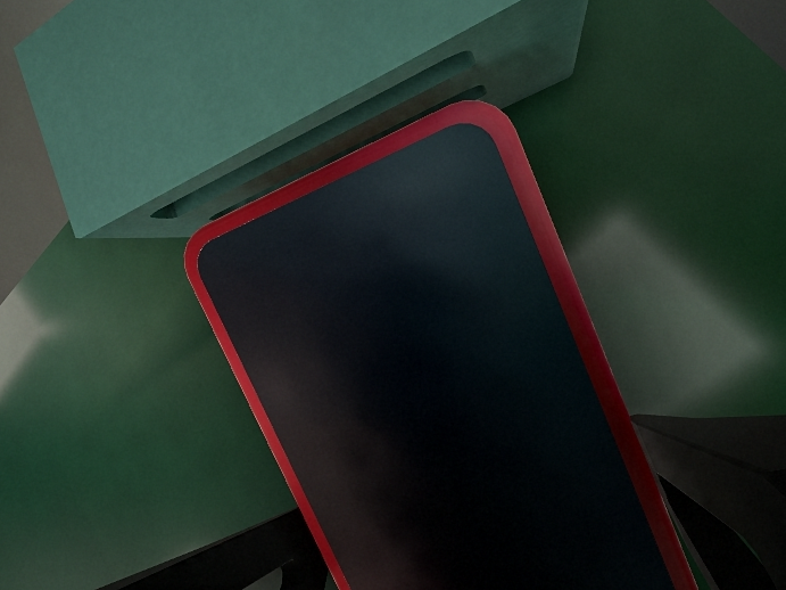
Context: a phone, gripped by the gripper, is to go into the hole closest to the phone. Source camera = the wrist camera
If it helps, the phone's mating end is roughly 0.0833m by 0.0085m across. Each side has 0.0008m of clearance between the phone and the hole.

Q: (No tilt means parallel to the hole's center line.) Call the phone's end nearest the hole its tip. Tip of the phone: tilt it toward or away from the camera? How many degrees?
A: Away, 9°
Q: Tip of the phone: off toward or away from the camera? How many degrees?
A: Toward, 9°
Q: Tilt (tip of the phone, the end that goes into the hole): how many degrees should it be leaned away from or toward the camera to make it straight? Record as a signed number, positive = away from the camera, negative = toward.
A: 9°
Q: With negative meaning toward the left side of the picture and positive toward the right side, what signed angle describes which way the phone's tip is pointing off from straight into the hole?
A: -4°
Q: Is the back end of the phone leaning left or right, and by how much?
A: Right, 4°
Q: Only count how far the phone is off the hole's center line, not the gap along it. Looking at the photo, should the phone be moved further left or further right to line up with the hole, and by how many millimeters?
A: Further left, 3 mm
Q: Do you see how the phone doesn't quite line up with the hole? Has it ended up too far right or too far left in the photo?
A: It's ended up too far right.
